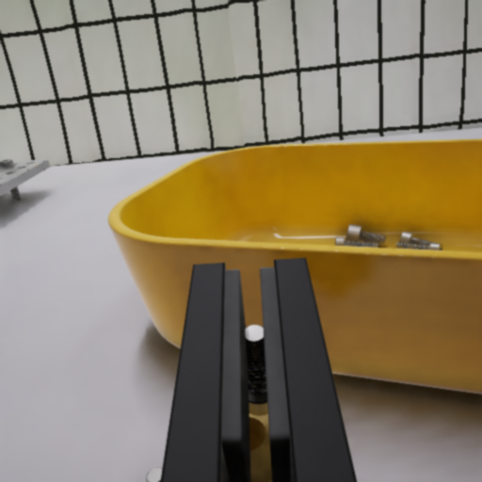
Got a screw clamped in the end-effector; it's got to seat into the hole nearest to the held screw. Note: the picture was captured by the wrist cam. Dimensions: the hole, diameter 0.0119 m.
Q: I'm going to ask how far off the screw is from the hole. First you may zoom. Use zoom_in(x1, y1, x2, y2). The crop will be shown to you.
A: zoom_in(170, 252, 400, 482)
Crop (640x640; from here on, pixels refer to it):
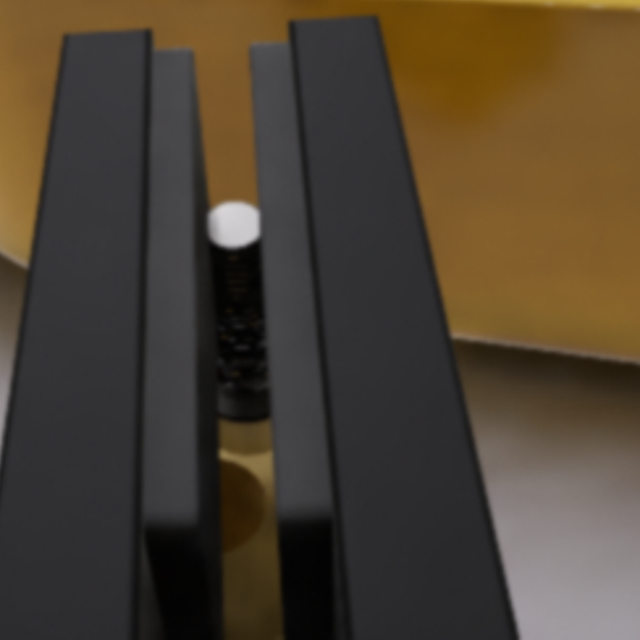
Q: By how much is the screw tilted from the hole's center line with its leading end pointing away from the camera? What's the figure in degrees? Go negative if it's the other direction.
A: 15
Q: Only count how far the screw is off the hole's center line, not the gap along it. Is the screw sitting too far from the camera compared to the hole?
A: Yes
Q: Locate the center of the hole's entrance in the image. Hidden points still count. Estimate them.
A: (204, 505)
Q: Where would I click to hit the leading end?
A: (248, 409)
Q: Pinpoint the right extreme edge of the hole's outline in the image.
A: (266, 498)
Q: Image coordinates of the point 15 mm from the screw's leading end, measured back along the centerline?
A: (240, 309)
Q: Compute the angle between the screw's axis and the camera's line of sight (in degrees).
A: 33
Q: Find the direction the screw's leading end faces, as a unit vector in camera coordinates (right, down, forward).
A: [0.07, 0.79, 0.61]
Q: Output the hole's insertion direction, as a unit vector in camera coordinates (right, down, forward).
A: [0.10, 0.91, 0.39]
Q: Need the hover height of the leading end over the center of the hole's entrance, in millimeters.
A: 9.8
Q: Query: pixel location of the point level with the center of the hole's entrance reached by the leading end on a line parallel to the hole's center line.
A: (256, 488)
